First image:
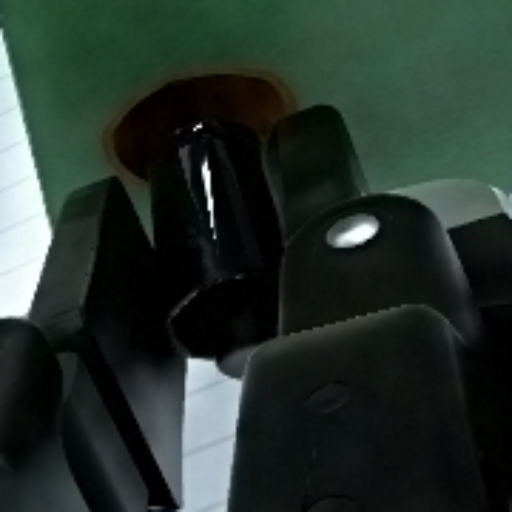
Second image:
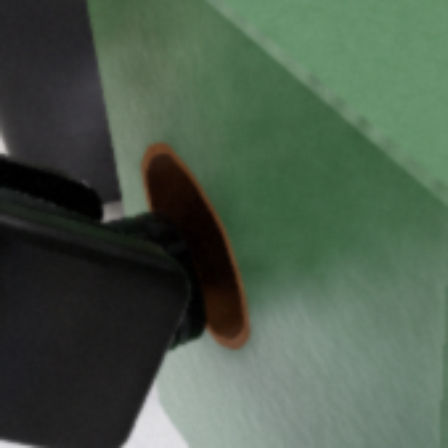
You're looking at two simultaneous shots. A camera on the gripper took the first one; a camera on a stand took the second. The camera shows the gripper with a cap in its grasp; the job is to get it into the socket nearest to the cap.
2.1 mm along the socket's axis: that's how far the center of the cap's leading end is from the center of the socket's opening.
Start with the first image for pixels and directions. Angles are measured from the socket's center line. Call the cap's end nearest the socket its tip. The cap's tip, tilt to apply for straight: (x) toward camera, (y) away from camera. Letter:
x
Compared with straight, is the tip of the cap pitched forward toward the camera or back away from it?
The tip is pitched back away from the camera.
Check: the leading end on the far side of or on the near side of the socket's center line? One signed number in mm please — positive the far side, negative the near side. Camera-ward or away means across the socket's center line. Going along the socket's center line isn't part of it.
3
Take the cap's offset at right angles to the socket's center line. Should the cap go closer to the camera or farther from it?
Closer
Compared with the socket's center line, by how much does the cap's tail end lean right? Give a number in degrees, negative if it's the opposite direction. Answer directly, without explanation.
-1
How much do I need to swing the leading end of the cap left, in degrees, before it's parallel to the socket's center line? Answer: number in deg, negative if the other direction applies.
1
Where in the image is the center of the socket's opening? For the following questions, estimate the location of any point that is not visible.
[200, 131]
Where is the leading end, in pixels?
[206, 157]
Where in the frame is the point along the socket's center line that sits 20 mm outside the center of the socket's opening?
[240, 274]
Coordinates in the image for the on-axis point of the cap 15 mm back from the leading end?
[231, 259]
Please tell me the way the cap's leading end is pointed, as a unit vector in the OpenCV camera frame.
[-0.09, -0.71, 0.70]
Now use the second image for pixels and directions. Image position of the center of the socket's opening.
[192, 247]
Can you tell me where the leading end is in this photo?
[178, 273]
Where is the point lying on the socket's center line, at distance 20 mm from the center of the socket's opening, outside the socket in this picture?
[24, 318]
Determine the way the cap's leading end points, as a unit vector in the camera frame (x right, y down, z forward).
[0.93, -0.31, 0.18]
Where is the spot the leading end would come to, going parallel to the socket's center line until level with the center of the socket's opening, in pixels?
[195, 266]
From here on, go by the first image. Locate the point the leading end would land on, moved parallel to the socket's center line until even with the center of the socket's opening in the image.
[202, 144]
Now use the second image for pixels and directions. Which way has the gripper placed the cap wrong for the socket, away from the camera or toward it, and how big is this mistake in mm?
Away from the camera, 2 mm.
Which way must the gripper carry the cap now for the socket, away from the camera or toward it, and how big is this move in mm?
Toward the camera, 2 mm.
